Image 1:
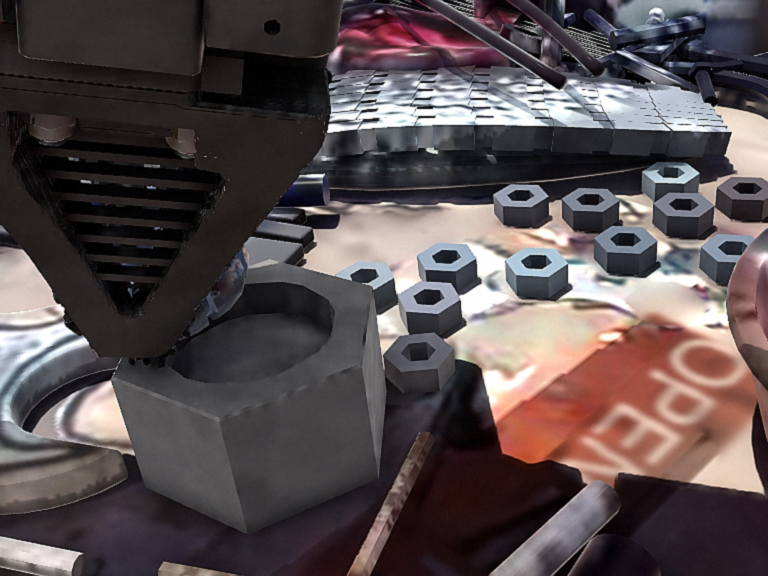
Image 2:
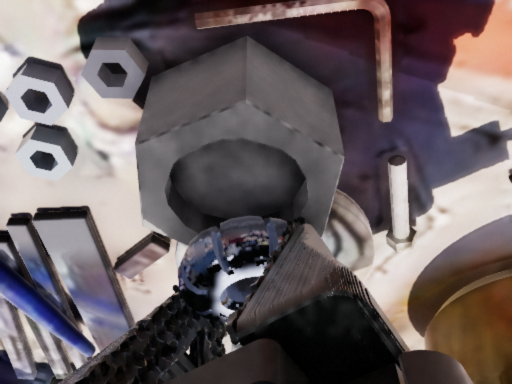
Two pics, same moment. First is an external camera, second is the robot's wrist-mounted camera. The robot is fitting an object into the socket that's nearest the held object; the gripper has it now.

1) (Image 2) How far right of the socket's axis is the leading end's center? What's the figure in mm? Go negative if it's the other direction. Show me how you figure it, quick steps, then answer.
Leading end at (242, 251), socket at (237, 195)
Gap along the axis ≈ 5.1 mm
Pushed straight in, it lands at (242, 238)
Its miss has a component of 6.7 px right
Scale that way ≈ 3.35 px/mm
Offset = 6.7 / 3.35 = 2.0 mm
So: 2.0

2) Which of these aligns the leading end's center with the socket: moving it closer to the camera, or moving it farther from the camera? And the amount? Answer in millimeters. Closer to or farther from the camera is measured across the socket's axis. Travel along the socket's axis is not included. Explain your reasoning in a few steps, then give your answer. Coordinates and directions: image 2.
Image 2: leading end at (242, 251), socket at (237, 195)
Image 1: leading end at (175, 298), socket at (247, 328)
Let g be the gap along the axis, d the offset away from image 2's camera, and s the offset to the right in image 2
s ≈ 2.0 mm
In image 2 it looks 17.0 mm out along the axis: 0.7 g + 0.72 d - 0.01 s = 17.0
In image 1 it looks -14.9 mm across the axis (right is positive): -0.72 d - 0.7 s = -14.9
Solving: g = 5.0 mm, d = 18.8 mm
So: Closer, 18.8 mm

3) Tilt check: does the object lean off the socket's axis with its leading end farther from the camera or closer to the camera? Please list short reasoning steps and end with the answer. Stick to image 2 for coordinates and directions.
If it were straight, the object would be seen about 50° from end-on
It's seen about 54° from end-on
Its tail end leans 54 - 50 = 4° farther from the camera, so its leading end points closer to the camera
So: Closer

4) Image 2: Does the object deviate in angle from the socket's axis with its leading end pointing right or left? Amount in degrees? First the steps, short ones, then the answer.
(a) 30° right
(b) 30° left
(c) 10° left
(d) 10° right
Leading end at (242, 251)
10 mm back along its center line: (248, 278)
If it were straight, that would be at (242, 277)
The difference has a component of 6.0 px right
At about 3.44 px/mm, that's 6.0 / 3.44 = 1.7 mm
Its tail end leans asin(1.7 / 10) = 10° that way, so its leading end points left
So: c
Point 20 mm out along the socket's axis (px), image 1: (230, 254)
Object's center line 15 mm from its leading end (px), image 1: (150, 249)
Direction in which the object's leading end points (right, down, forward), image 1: [0.24, 0.75, 0.61]
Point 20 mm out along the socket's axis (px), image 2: (235, 249)
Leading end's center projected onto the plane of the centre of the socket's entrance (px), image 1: (180, 316)

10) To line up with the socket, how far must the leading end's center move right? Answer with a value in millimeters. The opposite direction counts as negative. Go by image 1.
14.5

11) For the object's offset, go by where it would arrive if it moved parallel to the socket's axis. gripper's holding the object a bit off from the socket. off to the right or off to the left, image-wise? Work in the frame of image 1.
to the left
